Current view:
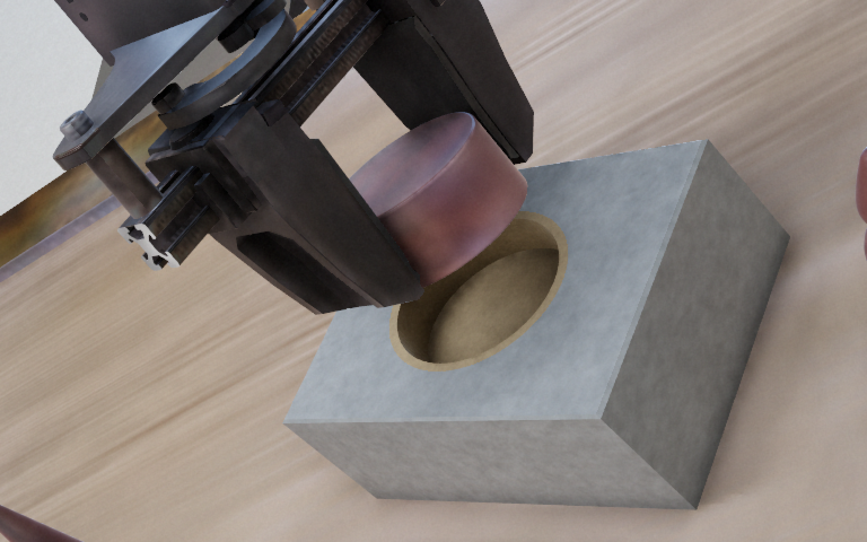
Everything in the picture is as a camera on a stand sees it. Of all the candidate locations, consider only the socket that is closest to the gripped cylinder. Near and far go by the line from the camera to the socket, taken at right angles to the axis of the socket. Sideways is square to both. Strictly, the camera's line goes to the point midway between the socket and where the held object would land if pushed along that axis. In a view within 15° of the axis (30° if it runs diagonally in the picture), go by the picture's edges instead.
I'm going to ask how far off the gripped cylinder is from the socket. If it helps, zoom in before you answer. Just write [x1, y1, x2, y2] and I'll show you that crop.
[280, 90, 620, 430]
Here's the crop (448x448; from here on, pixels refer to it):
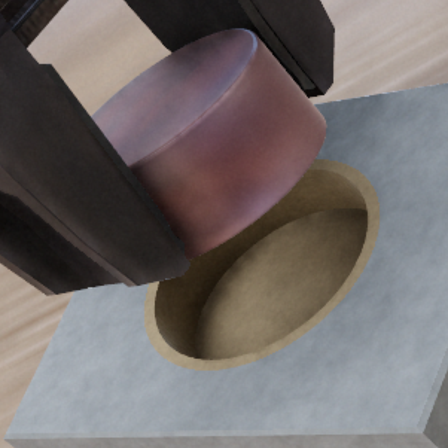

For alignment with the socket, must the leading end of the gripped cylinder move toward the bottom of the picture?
Yes

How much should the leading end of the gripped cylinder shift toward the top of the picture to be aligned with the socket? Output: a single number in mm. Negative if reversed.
-5

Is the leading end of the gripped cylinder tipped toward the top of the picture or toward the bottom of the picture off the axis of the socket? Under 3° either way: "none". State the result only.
Down

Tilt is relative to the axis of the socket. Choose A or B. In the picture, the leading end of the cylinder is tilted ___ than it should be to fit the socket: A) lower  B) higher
A

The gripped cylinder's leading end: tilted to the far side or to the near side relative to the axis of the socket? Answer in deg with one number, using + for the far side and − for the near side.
-13

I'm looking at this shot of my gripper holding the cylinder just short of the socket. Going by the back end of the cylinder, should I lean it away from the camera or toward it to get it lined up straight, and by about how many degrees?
Toward the camera, 13°
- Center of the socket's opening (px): (257, 262)
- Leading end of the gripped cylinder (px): (225, 190)
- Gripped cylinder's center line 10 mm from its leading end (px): (184, 142)
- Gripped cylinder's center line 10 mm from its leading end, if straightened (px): (184, 150)
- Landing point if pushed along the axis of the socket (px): (277, 240)
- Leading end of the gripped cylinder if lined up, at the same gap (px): (205, 212)
